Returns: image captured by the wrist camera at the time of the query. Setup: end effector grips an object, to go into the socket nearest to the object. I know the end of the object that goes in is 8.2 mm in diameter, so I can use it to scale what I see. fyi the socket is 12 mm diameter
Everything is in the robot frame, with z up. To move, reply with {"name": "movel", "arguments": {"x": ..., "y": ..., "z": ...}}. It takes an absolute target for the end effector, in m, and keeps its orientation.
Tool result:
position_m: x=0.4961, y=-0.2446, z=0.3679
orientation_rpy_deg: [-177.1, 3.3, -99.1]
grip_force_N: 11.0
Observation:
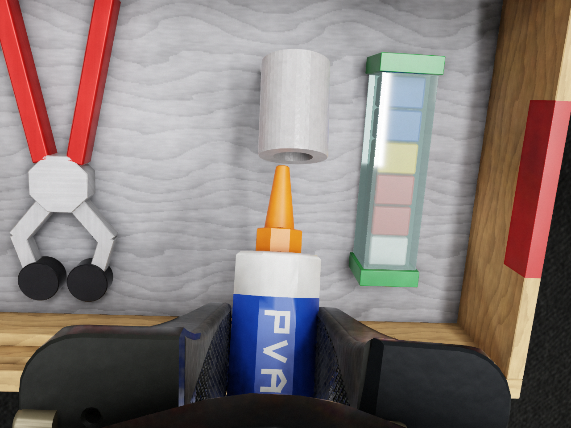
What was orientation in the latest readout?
[-177.1, 3.3, -99.1]
